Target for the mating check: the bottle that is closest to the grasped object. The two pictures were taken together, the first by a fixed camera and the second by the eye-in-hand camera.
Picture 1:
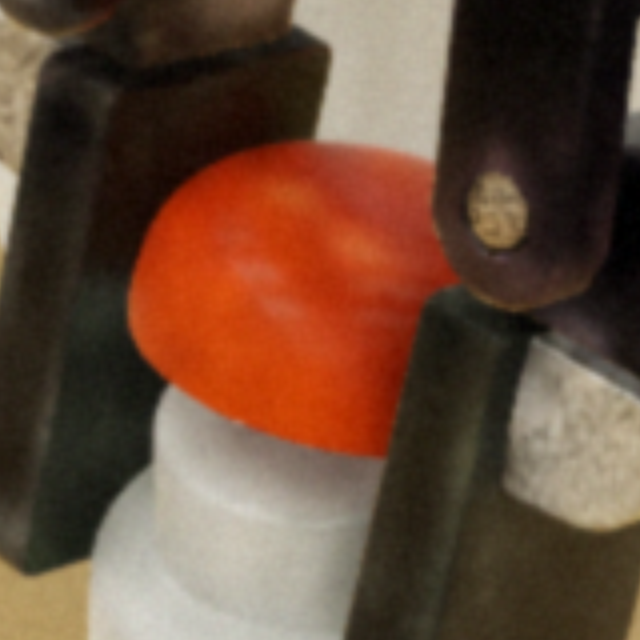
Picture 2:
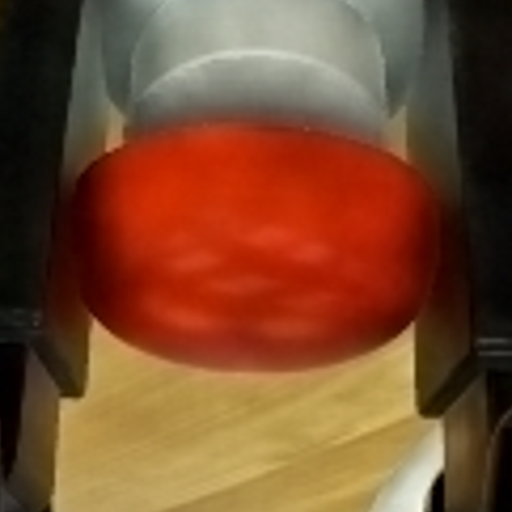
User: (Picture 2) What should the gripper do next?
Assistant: Swing the grasped object's rear end 14 degrees toward the viewer, pivoting on its leading end. Shift the grasped object 0.0024 m toward the viewer. Then slide it straight on.
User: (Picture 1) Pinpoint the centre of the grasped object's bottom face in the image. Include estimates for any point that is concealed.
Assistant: (346, 353)
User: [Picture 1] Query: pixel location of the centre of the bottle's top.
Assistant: (319, 417)
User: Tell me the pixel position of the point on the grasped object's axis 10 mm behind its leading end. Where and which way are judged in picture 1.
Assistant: (375, 220)
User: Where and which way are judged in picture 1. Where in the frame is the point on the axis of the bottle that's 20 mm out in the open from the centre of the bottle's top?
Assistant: (322, 168)
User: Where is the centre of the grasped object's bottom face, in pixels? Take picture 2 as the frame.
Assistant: (254, 211)
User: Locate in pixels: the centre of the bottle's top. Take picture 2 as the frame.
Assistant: (256, 154)
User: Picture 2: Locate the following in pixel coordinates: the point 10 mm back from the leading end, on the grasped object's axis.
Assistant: (251, 328)
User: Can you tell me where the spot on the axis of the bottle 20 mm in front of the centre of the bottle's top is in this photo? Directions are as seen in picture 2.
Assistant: (254, 368)
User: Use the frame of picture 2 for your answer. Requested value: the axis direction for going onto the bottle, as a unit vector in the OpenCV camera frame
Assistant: [-0.01, -0.73, 0.68]
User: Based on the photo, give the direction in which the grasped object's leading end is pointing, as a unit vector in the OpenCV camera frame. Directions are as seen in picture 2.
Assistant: [0.02, -0.87, 0.49]
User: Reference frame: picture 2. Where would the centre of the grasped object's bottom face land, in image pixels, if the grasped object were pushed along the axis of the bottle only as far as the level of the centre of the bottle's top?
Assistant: (255, 173)
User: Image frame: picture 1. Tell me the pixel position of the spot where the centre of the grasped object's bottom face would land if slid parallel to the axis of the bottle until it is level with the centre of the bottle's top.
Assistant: (345, 402)
